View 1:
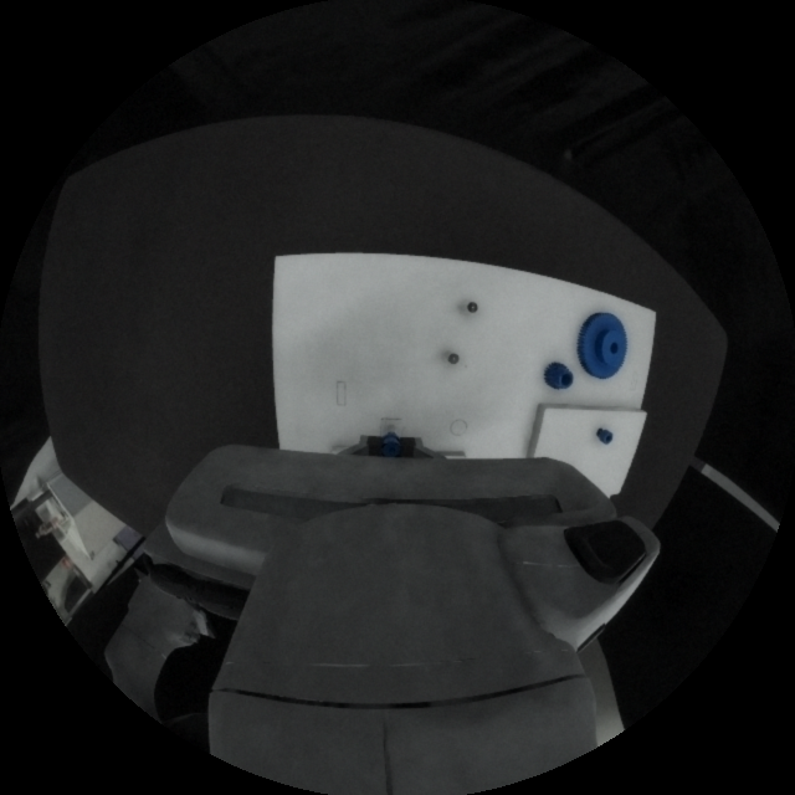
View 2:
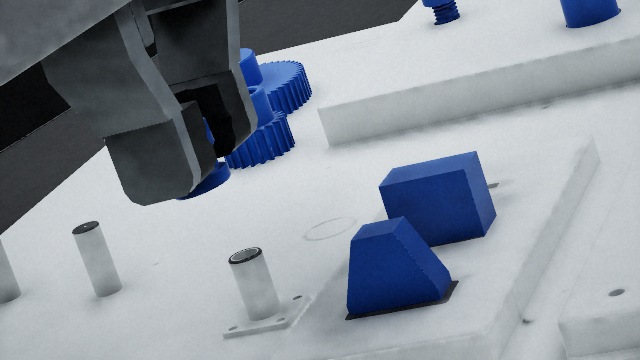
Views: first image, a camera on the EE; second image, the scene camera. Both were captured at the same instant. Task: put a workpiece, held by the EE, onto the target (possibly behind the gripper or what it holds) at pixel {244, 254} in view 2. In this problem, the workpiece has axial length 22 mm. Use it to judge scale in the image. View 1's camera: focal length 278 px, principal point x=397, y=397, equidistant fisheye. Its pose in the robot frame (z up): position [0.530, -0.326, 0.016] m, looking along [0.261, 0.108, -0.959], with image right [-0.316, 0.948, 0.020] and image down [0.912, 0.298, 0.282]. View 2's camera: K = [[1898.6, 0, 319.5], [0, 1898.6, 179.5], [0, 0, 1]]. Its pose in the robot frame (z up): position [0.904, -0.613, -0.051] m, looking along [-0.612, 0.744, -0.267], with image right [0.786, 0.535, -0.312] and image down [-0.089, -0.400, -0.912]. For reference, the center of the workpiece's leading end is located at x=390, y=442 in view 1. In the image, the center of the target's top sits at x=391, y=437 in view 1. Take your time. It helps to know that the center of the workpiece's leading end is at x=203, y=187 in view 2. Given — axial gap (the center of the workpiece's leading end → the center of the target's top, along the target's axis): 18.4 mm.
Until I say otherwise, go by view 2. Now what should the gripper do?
Tilt the workpiece's rear end 4 deg right and 3 deg toward the camera, pivoting on its leading end. Move the workpiece 4 mm right and 1 mm toward the camera. Then push it straight on.
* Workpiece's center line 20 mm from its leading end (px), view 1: x=391, y=453
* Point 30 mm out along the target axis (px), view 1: x=391, y=455
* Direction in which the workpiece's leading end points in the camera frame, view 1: [-0.04, -0.20, 0.98]
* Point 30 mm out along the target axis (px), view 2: x=202, y=137
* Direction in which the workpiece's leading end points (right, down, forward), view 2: [0.38, 0.90, 0.22]
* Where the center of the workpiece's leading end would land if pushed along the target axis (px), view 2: x=228, y=258
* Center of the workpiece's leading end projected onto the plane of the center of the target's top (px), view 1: x=390, y=432

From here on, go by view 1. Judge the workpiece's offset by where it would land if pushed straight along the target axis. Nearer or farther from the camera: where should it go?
farther

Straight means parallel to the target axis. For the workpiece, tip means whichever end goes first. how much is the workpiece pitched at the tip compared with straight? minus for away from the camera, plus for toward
-5°

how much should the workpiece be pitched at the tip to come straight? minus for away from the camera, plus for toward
+5°
